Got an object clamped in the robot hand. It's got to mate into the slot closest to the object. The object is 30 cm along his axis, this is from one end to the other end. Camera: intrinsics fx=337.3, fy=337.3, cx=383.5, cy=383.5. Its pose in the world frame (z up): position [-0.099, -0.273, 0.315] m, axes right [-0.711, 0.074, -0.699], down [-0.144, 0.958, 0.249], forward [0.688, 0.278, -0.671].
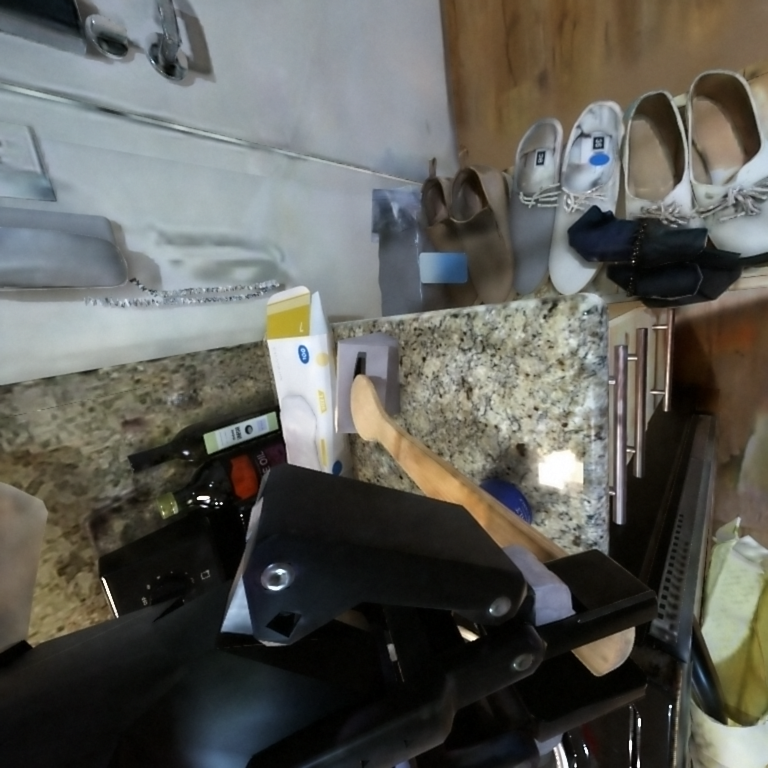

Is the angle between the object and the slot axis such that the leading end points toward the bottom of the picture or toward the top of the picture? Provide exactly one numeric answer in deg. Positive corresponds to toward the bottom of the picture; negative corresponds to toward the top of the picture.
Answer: -1

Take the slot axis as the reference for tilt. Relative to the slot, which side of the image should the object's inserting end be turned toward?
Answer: Right

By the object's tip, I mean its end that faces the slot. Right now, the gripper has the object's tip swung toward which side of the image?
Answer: Left

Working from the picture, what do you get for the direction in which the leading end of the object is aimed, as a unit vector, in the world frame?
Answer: [0.90, 0.03, -0.44]

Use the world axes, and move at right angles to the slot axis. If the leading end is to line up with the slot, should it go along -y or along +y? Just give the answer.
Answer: -y

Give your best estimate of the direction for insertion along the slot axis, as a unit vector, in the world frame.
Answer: [0.82, 0.06, -0.57]

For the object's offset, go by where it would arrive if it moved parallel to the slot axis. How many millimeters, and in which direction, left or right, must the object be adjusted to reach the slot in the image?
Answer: 8 mm, right

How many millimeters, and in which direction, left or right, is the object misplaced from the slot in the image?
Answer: 8 mm, left

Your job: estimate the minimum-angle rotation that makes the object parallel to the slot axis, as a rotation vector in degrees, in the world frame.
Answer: [1, 9, 2]

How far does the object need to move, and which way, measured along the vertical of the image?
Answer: 10 mm toward the top

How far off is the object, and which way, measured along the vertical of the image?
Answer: 10 mm toward the bottom
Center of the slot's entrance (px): x=358, y=386
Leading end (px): x=352, y=396
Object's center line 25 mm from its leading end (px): x=358, y=402
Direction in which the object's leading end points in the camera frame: [-0.33, -0.21, 0.92]
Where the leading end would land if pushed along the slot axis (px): x=351, y=395
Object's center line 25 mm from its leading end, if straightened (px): x=354, y=402
